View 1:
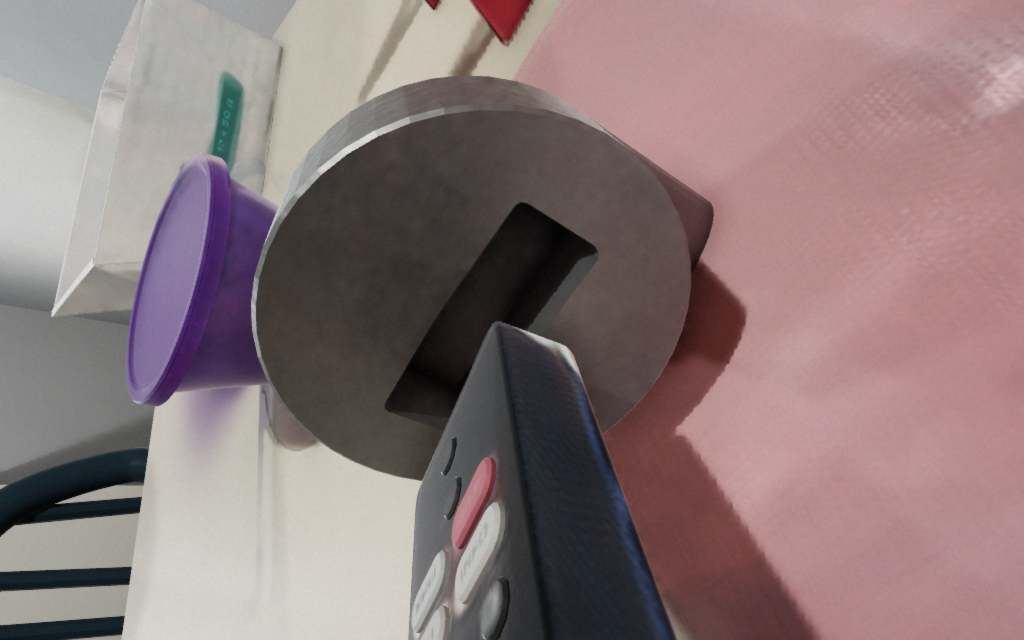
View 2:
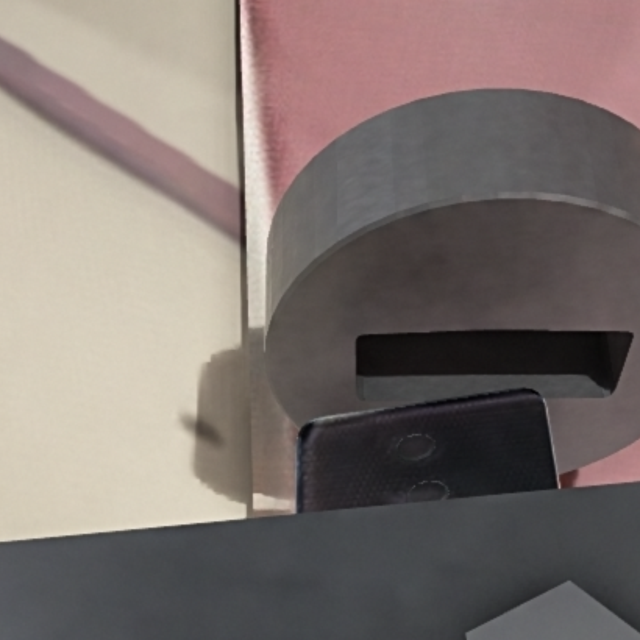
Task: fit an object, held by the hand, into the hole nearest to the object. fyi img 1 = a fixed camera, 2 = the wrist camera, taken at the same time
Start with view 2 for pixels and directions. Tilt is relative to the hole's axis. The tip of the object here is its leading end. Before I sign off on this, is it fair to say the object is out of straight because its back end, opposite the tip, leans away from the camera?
No

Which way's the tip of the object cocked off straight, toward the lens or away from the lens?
Away

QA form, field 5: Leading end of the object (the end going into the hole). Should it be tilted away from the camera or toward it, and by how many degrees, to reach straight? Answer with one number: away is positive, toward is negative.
-6.3°

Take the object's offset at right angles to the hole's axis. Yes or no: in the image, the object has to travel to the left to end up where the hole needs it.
No

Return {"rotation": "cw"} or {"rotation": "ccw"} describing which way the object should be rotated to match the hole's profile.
{"rotation": "cw"}

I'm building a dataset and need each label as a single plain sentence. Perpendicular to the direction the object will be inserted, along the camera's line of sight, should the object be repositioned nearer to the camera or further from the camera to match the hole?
It should be repositioned nearer to the camera.
